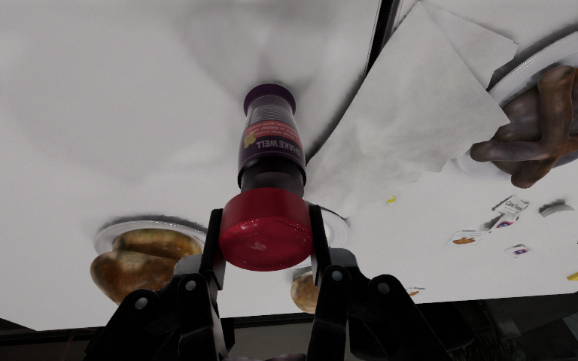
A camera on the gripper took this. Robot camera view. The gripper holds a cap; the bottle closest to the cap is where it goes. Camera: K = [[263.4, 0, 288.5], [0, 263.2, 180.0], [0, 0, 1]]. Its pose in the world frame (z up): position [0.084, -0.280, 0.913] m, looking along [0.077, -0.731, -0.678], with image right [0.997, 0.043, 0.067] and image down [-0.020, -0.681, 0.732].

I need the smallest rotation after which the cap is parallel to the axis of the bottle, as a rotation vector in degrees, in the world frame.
[3, 0, 0]

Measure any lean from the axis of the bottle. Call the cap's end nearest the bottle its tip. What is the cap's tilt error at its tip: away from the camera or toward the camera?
The tip is off by 3° away from the camera.

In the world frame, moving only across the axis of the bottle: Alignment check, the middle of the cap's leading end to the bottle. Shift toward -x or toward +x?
+x

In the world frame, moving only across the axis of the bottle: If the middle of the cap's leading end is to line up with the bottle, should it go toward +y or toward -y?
-y

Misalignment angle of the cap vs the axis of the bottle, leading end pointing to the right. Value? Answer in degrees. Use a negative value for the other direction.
0

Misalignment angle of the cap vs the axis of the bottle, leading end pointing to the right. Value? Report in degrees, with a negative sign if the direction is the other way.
0

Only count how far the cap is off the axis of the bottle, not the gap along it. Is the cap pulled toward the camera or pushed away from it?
pulled

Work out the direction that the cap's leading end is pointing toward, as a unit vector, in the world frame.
[0.00, -0.06, -1.00]

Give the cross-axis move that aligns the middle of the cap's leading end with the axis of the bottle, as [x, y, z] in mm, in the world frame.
[3.9, -10.4, 0.0]
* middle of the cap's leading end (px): (266, 217)
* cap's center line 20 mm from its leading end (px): (267, 248)
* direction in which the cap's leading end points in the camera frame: [-0.07, -0.69, 0.72]
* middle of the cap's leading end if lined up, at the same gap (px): (273, 227)
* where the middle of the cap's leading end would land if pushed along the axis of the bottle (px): (266, 183)
